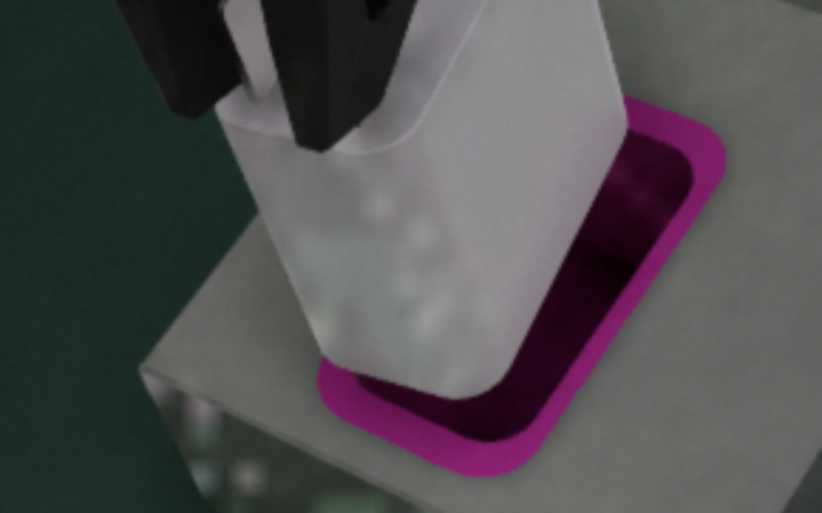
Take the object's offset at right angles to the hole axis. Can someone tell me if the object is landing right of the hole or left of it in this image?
It's landing left of it.
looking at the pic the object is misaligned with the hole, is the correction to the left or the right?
to the right
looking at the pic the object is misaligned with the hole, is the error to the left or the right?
to the left
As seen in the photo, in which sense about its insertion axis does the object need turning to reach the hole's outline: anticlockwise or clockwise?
clockwise
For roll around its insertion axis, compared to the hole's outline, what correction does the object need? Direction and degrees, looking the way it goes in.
Clockwise 8°
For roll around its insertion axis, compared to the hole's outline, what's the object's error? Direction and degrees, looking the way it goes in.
Counterclockwise 8°
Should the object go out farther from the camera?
No
